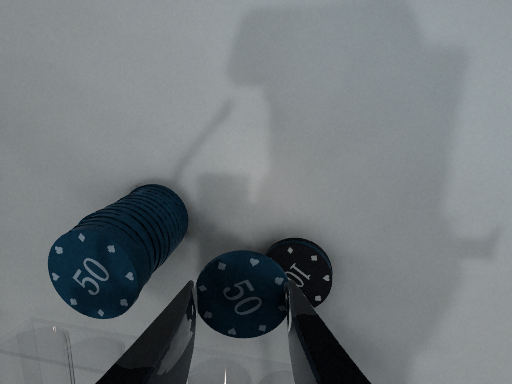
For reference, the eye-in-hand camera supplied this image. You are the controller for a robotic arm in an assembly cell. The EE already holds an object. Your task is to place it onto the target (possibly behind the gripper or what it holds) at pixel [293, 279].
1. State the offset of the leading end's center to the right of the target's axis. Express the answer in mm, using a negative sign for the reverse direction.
-21.4
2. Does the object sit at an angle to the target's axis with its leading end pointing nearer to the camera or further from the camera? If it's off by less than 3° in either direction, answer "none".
none
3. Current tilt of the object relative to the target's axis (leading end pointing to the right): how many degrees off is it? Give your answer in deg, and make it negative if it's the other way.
-8
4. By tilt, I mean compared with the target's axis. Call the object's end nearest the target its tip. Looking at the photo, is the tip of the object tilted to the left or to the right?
To the left.
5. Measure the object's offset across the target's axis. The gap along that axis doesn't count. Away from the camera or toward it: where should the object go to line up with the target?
Away from it
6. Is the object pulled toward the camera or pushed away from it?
pulled
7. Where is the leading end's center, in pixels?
(243, 293)
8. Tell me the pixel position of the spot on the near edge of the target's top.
(299, 245)
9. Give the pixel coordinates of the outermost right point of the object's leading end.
(290, 298)
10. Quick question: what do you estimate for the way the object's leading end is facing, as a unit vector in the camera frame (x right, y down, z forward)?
[0.01, -0.25, 0.97]
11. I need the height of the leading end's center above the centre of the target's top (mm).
30.4 mm
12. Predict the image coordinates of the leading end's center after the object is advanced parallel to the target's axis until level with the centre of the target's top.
(254, 258)
